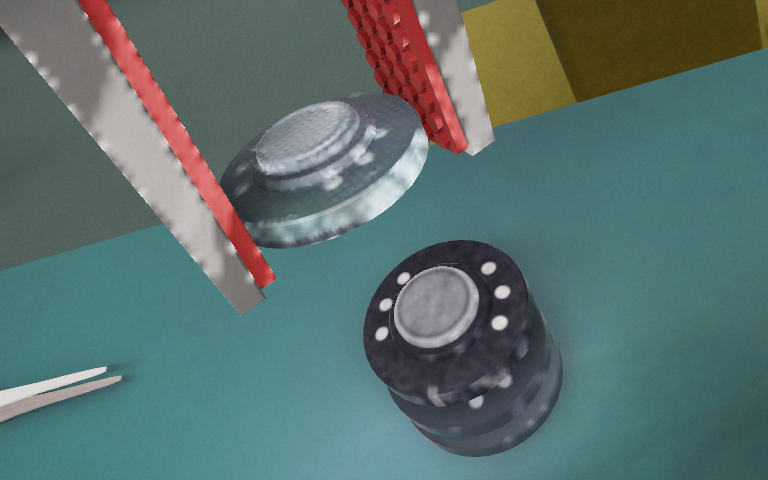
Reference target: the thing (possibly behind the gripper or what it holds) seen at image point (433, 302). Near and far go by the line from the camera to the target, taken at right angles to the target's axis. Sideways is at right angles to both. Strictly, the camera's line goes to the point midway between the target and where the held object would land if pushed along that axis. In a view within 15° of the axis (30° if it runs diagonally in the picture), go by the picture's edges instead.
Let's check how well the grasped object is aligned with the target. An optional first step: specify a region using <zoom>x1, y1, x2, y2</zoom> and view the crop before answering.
<zoom>170, 0, 560, 390</zoom>
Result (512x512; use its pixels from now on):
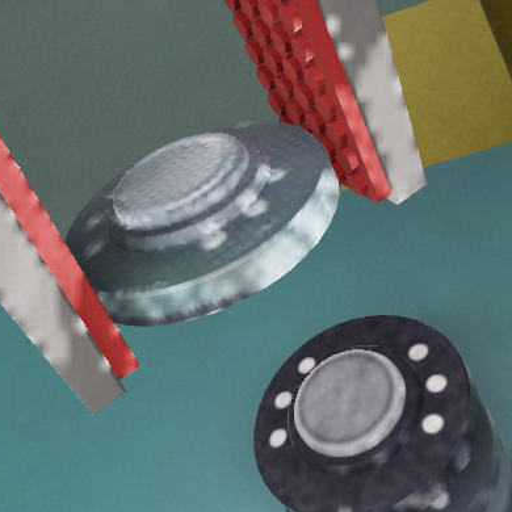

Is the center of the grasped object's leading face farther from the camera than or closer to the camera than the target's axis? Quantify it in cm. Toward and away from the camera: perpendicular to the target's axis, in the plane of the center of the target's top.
0.41 cm farther

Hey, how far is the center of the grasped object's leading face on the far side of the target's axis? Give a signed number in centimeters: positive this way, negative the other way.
0.41

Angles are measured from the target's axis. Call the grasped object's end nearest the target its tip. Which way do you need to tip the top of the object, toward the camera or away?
toward

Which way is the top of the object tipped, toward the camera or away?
away

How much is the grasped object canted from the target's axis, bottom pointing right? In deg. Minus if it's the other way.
-11

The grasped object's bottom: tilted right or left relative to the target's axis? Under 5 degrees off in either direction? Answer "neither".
left
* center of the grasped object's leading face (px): (206, 233)
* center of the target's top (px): (345, 397)
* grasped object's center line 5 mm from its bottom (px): (191, 202)
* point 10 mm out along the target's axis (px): (318, 364)
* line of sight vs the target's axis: 38 degrees
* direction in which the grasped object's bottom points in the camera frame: [0.35, 0.74, 0.57]
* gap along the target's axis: 3.94 cm
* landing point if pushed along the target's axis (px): (328, 383)
